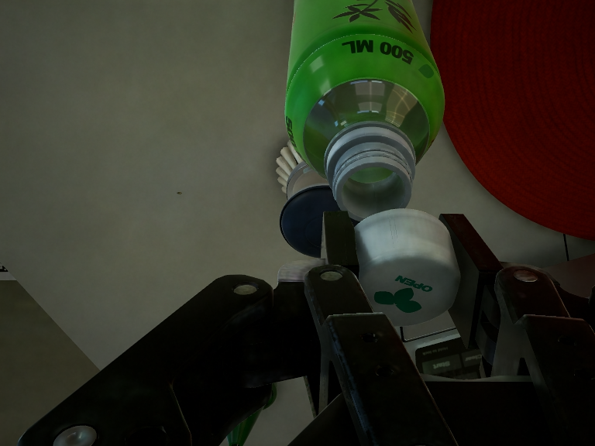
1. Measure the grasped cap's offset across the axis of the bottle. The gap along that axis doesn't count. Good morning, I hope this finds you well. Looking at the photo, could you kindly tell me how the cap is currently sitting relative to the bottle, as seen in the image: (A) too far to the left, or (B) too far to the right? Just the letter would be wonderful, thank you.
B

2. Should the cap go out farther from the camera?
Yes

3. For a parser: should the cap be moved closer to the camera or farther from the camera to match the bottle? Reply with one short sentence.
It should be moved farther from the camera.

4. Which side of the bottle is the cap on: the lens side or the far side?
the lens side

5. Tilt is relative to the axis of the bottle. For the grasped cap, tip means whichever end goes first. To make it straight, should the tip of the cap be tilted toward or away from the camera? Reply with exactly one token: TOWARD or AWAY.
AWAY

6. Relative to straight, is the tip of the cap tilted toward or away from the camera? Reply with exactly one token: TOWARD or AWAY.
TOWARD
